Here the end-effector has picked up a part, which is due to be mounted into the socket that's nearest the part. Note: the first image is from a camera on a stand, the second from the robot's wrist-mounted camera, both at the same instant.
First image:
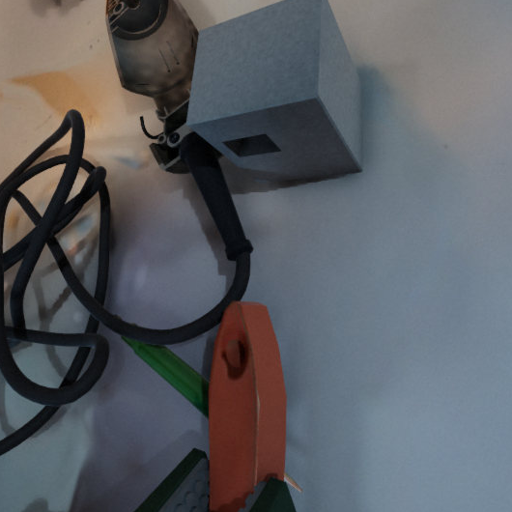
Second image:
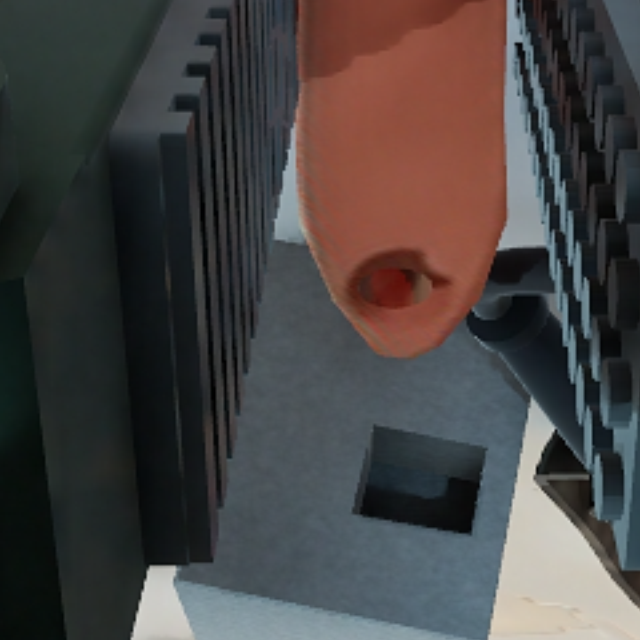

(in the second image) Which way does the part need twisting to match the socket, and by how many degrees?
Clockwise, 12°
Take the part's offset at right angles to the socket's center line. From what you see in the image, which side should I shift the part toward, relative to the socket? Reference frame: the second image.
The right
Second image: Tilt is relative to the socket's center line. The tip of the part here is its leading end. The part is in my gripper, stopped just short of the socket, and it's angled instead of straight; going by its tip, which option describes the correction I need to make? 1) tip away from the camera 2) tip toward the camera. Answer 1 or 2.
1
